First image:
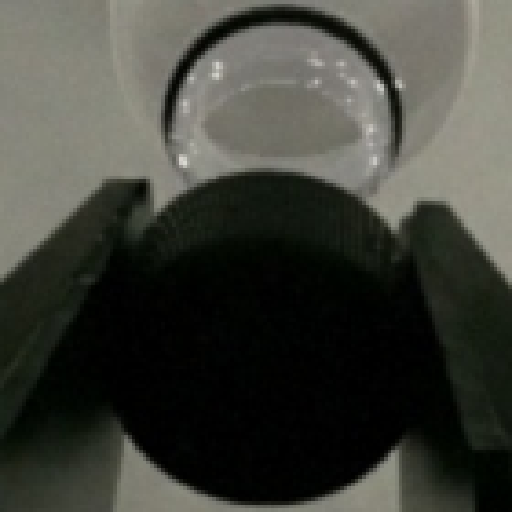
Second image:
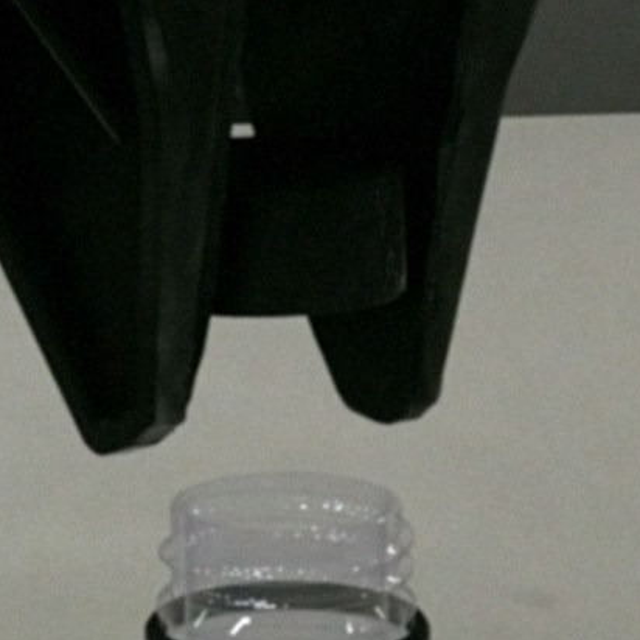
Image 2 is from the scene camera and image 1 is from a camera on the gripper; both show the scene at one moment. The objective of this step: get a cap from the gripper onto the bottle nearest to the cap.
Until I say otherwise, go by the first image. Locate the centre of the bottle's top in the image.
x=279, y=171
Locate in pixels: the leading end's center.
x=269, y=300
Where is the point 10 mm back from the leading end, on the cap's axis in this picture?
x=264, y=357
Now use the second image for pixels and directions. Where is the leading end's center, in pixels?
x=265, y=288
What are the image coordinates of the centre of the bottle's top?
x=285, y=502
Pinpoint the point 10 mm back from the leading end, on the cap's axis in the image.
x=263, y=196
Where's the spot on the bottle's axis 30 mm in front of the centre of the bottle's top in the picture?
x=284, y=227
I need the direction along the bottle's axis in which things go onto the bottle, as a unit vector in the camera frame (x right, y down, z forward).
[0.00, 0.97, 0.24]
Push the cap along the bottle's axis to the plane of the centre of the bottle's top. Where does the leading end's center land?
x=266, y=494
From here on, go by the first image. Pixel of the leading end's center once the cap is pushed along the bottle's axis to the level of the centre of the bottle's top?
x=276, y=201
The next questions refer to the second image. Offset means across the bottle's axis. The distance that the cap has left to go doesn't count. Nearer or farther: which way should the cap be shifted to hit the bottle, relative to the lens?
Nearer
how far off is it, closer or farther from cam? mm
farther, 3.3 mm
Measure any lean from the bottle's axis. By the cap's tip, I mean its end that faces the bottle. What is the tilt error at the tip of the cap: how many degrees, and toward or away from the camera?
1.9° toward the camera
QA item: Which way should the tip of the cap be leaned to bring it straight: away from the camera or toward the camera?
The tip should be leaned 1.9° away from the camera.
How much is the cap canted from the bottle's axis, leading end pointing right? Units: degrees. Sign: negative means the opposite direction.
0.7
